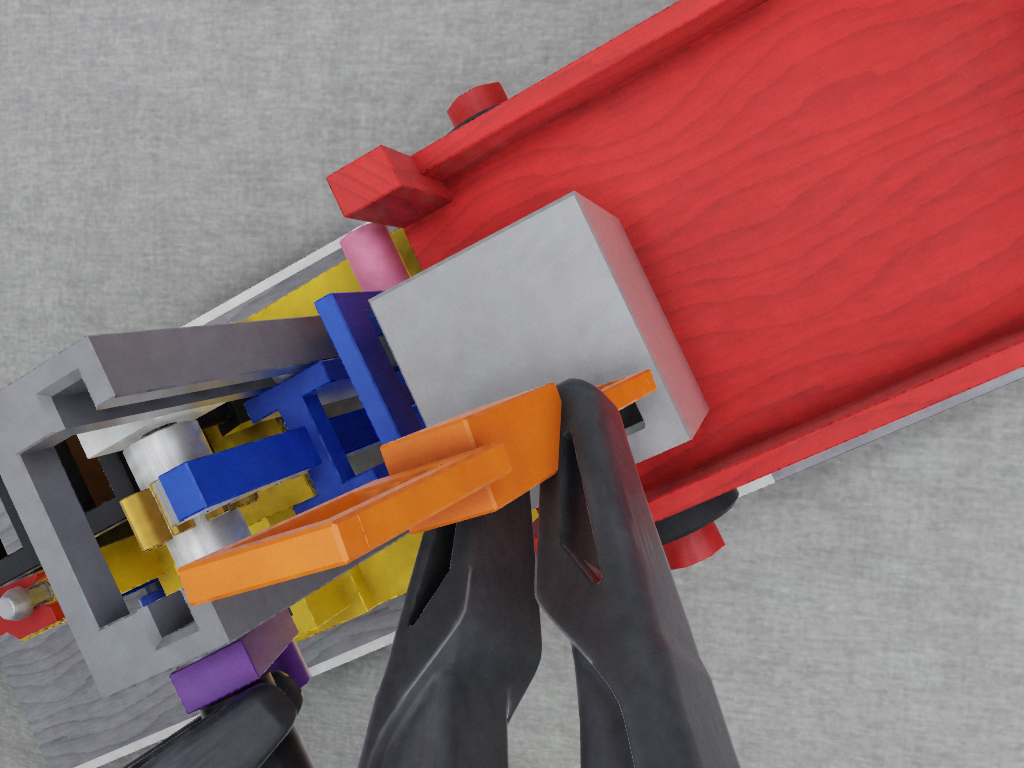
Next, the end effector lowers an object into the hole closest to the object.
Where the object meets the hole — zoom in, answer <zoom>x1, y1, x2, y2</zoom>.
<zoom>440, 210, 860, 630</zoom>
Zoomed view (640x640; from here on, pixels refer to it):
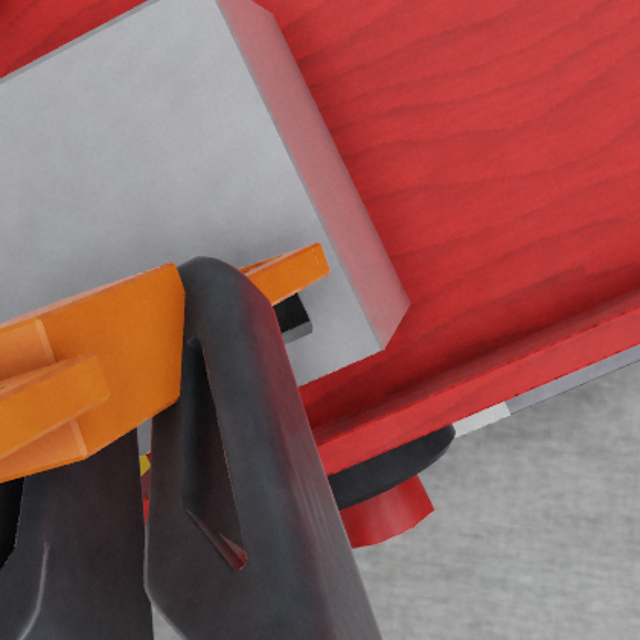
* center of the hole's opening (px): [223, 343]
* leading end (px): [250, 281]
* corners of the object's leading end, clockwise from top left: [172, 290], [320, 240], [332, 273], [183, 320]
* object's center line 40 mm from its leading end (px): [49, 381]
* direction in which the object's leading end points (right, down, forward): [0.41, -0.15, 0.90]
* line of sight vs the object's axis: 21°
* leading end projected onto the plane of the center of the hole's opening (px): [265, 274]
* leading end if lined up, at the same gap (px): [205, 355]
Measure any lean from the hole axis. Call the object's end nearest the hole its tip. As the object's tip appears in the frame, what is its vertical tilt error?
Tip tilted up
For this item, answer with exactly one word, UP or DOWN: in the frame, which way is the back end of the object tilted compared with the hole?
DOWN
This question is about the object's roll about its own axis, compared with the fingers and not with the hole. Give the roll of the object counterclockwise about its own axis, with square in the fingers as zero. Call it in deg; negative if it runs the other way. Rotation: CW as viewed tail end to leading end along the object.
-1
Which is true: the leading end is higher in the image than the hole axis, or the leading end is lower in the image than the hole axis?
higher
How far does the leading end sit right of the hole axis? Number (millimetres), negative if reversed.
+4.1
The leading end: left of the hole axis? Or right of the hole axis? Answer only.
right
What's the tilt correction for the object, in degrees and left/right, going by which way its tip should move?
10° left
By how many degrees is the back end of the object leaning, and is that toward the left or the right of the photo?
10°, toward the left.
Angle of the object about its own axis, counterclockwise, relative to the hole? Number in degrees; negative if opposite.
-6
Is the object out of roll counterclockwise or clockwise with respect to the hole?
clockwise
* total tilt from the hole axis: 11°
